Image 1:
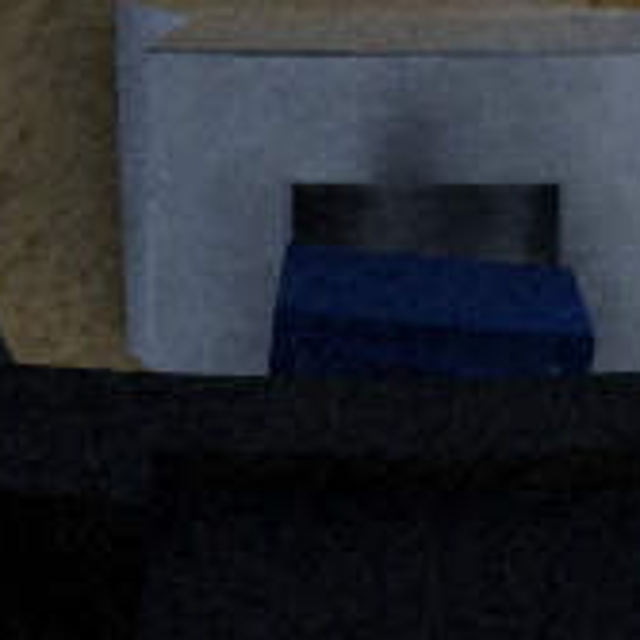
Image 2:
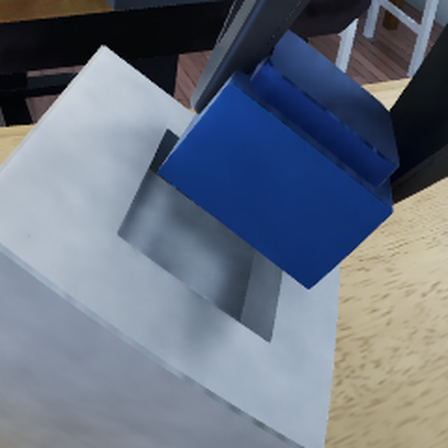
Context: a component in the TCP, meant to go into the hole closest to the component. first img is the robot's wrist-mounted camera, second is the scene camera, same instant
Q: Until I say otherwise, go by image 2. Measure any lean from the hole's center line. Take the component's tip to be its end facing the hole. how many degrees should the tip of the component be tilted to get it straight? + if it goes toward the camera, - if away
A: -4°

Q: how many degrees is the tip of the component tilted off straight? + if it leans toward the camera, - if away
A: +4°

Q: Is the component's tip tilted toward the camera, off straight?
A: Yes.

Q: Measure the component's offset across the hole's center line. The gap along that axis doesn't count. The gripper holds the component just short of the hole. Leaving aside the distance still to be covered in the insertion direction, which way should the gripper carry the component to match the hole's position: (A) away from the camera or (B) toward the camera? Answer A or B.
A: B

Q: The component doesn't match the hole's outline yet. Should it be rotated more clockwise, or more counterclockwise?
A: It should be rotated more counterclockwise.

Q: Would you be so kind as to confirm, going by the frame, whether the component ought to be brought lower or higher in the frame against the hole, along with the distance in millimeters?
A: Lower, 1 mm

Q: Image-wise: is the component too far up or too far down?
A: Too far up

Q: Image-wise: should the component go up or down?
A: Down

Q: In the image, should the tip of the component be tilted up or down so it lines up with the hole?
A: up

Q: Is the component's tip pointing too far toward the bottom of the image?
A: Yes

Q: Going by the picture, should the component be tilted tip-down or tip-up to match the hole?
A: tip-up
